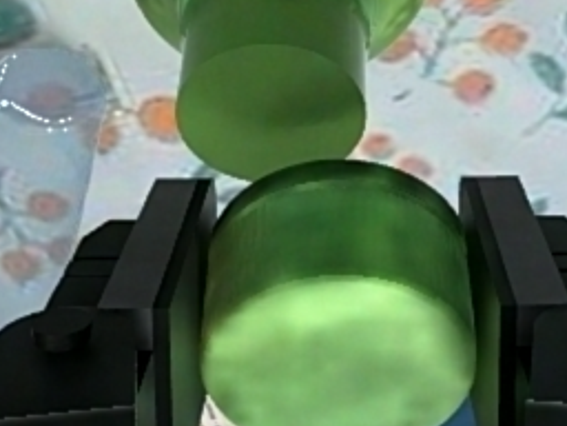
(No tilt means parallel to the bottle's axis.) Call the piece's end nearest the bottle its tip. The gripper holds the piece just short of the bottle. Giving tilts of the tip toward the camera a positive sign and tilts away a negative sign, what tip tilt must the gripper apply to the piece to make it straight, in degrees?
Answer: +4°
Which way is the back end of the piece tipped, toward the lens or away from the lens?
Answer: Toward the lens
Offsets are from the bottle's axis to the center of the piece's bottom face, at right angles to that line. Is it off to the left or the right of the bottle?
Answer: right
